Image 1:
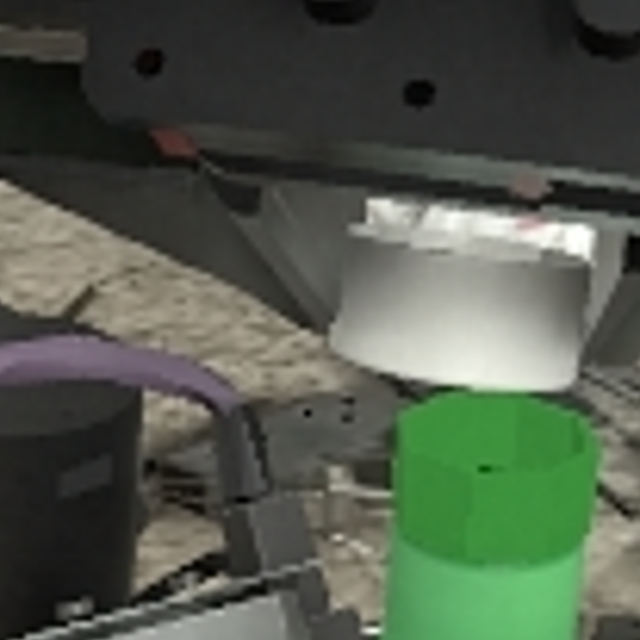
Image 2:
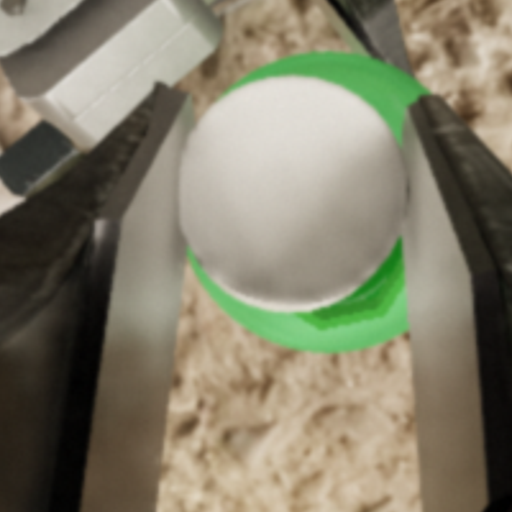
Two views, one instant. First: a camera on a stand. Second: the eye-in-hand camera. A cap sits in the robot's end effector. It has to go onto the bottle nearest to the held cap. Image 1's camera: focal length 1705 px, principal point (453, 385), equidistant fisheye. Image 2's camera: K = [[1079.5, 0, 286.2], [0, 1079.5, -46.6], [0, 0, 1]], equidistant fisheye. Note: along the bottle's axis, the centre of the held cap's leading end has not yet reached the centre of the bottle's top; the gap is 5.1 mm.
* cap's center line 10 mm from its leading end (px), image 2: (291, 193)
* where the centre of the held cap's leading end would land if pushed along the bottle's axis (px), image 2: (290, 204)
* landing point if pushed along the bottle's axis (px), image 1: (448, 404)
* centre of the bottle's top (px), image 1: (498, 431)
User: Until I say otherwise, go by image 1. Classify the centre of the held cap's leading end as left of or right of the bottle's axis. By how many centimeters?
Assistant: left, 0.63 cm
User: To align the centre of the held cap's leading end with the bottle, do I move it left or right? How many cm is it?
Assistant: right, 0.63 cm
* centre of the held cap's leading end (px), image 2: (289, 206)
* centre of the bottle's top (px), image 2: (335, 247)
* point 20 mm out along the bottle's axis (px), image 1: (513, 271)
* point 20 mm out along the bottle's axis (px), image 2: (337, 263)
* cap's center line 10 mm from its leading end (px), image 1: (463, 284)
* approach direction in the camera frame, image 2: [0.03, 0.17, 0.99]
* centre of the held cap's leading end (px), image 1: (451, 365)
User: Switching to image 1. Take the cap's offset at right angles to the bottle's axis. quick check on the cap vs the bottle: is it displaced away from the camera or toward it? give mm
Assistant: away from the camera, 6.5 mm
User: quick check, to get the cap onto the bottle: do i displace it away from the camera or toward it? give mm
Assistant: toward the camera, 6.5 mm
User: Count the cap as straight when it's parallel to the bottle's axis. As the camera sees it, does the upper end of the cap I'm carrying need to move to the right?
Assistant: No
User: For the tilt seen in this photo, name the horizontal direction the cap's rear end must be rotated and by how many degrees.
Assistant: Left, 3°
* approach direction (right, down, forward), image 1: [-0.07, 0.92, 0.39]
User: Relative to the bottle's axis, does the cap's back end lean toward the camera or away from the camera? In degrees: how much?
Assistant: away, 13°
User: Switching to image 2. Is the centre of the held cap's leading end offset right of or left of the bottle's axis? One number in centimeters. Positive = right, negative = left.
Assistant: -0.65
